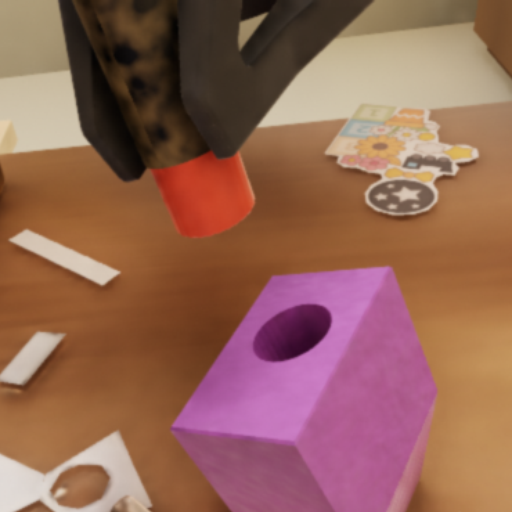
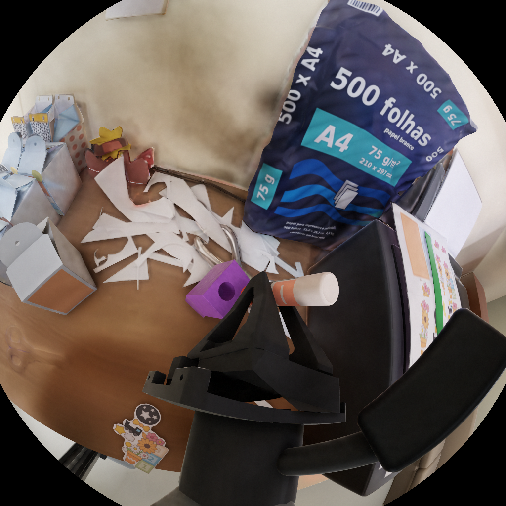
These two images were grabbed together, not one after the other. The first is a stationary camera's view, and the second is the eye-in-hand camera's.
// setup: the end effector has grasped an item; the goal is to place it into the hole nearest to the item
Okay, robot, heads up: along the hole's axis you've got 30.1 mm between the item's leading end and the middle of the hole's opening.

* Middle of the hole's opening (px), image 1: x=291, y=332
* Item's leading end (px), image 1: x=216, y=217
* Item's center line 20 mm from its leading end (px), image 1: x=178, y=120
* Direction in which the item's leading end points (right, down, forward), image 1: [0.35, 0.73, 0.59]
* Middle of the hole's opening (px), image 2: x=226, y=291
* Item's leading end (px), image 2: x=248, y=295
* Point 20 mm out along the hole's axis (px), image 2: x=239, y=290
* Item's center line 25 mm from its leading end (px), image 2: x=266, y=294
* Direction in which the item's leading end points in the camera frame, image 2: [-0.55, 0.21, 0.81]
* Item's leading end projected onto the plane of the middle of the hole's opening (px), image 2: x=229, y=295
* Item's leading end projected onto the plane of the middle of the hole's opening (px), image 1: x=275, y=328
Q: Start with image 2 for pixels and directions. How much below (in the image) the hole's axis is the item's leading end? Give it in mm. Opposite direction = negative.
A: 4.6
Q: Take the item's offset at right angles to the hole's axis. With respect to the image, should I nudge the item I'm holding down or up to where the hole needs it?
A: up
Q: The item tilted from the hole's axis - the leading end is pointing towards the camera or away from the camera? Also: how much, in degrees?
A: 7° away
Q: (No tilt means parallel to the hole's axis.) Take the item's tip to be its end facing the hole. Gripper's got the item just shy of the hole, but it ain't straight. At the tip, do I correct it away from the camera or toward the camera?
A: Toward
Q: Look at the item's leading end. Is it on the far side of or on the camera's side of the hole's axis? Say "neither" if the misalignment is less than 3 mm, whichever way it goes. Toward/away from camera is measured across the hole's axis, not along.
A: neither
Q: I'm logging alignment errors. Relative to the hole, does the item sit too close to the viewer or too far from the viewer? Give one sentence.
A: It sits too far from the viewer.
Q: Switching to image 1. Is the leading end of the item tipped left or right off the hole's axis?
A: Left
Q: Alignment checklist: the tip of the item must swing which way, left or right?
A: right
